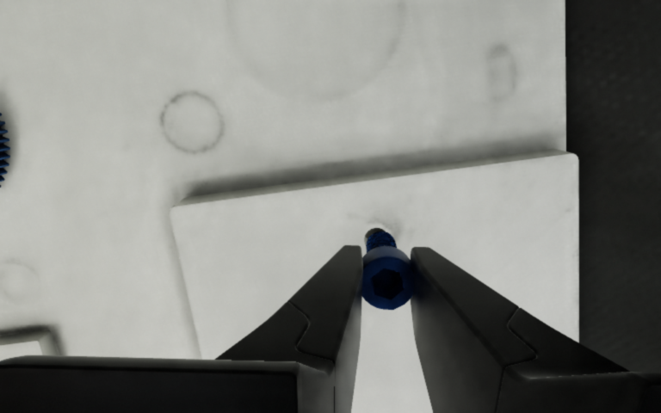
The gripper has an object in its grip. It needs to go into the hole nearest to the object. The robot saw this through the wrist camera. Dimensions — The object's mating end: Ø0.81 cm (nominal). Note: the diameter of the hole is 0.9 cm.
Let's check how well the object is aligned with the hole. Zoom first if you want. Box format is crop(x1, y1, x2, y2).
crop(260, 100, 450, 290)
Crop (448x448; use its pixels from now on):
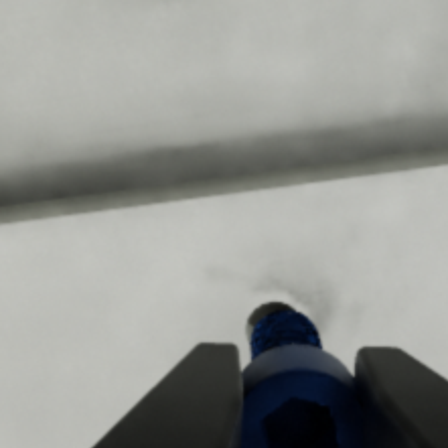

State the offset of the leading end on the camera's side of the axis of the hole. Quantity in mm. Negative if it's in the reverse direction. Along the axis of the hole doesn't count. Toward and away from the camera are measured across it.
13.3

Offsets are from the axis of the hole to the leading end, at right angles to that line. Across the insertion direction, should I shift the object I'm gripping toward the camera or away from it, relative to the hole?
I should shift it away from the camera.

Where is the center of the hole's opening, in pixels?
(274, 329)

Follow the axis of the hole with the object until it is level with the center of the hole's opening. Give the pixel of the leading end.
(252, 251)

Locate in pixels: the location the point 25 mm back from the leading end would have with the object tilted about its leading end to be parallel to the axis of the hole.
(314, 426)

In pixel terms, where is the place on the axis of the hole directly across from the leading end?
(312, 441)

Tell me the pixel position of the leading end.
(284, 341)

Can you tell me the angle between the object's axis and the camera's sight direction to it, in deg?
18.1°

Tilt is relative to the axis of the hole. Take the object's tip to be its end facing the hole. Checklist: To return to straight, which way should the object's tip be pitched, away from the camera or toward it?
The tip should be pitched 2.2° toward the camera.

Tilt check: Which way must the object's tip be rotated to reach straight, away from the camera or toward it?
The tip must be rotated 2.2° toward the camera.

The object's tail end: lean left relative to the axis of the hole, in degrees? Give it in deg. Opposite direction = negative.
3.1

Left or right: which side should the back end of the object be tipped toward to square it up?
Right

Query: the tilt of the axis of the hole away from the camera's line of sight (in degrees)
19.3°

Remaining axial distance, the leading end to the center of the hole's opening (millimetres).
43.2 mm
